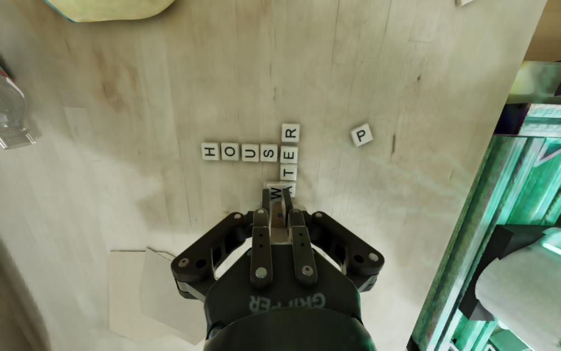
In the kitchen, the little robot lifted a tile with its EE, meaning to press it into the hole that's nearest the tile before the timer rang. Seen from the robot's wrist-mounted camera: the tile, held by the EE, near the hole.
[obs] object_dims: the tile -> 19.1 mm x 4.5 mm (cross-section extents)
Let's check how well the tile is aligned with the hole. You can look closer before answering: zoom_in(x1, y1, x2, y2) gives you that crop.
zoom_in(230, 140, 330, 240)
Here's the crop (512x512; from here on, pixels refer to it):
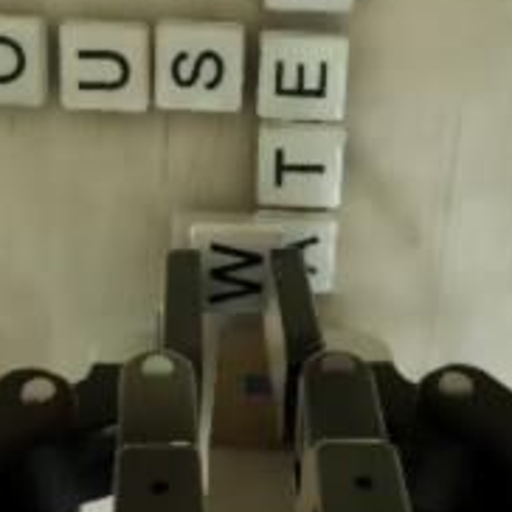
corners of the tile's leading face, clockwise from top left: (189, 304), (277, 304), (279, 314), (189, 314)
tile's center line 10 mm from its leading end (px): (235, 267)
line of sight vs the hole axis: 60°
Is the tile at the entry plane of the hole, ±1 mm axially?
no
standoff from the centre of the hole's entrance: 17.0 mm
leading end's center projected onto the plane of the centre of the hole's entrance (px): (231, 379)
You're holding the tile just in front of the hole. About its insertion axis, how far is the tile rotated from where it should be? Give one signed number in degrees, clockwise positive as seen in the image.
-5°
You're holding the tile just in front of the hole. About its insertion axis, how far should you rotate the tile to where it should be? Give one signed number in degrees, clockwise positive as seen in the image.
+5°
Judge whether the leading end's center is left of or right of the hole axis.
left
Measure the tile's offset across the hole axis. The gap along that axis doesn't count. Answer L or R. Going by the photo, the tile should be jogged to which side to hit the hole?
R
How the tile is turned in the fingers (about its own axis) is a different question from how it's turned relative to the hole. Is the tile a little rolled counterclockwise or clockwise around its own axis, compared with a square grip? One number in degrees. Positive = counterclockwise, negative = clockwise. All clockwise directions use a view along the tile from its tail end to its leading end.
1
